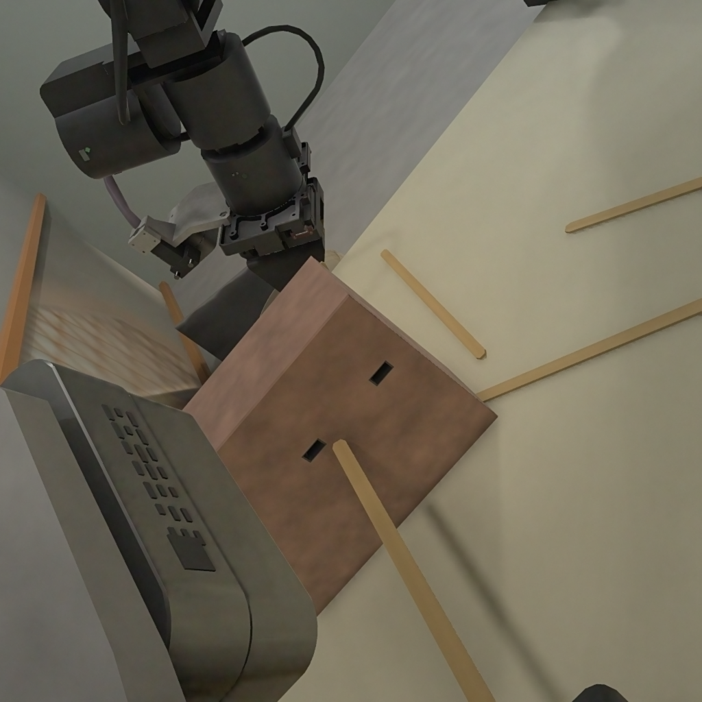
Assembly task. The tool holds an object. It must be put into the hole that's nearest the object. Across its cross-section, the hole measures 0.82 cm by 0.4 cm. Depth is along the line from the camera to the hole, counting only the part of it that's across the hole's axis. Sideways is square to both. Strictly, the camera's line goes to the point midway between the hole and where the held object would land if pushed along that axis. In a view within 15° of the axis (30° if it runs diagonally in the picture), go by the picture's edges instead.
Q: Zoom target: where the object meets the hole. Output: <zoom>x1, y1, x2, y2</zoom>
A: <zoom>270, 400, 380, 510</zoom>
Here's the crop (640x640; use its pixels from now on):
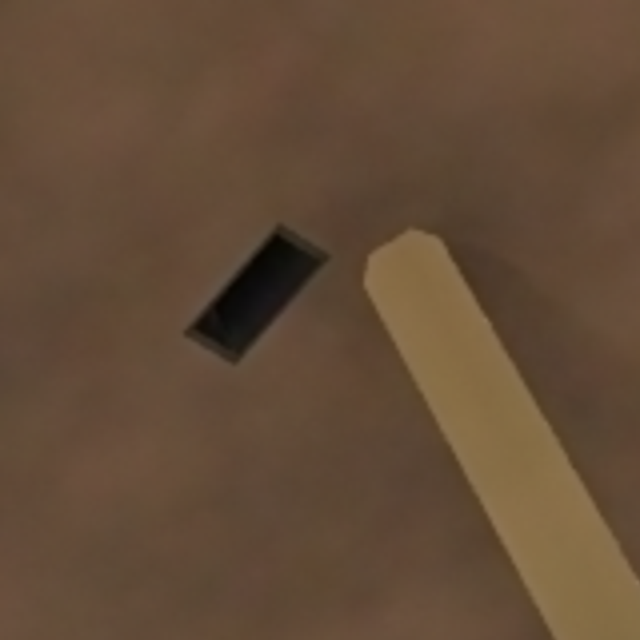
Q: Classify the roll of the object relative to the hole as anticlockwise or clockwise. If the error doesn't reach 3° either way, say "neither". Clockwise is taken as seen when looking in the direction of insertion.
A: Clockwise
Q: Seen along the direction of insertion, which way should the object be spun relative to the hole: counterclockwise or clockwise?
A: It should be spun counterclockwise.
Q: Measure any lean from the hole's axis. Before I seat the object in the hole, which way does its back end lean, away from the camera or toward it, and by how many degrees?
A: Away from the camera, by 2 degrees.
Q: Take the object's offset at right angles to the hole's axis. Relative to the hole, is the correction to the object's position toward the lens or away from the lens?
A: Away from the lens
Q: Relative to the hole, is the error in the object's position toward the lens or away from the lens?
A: Toward the lens
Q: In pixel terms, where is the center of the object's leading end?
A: (394, 248)
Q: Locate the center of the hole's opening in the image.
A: (257, 294)
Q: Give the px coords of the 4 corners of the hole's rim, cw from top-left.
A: (276, 232), (321, 261), (238, 356), (192, 328)
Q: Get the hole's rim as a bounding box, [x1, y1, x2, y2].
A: [192, 232, 321, 356]
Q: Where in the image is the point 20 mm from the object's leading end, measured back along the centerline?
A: (500, 436)
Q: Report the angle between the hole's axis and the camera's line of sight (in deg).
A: 37
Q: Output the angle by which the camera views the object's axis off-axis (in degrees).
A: 39
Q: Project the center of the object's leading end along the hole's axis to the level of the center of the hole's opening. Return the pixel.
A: (370, 206)
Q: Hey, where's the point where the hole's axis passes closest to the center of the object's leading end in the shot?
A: (279, 337)
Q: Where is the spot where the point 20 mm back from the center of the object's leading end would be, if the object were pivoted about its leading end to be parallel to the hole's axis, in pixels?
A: (500, 426)
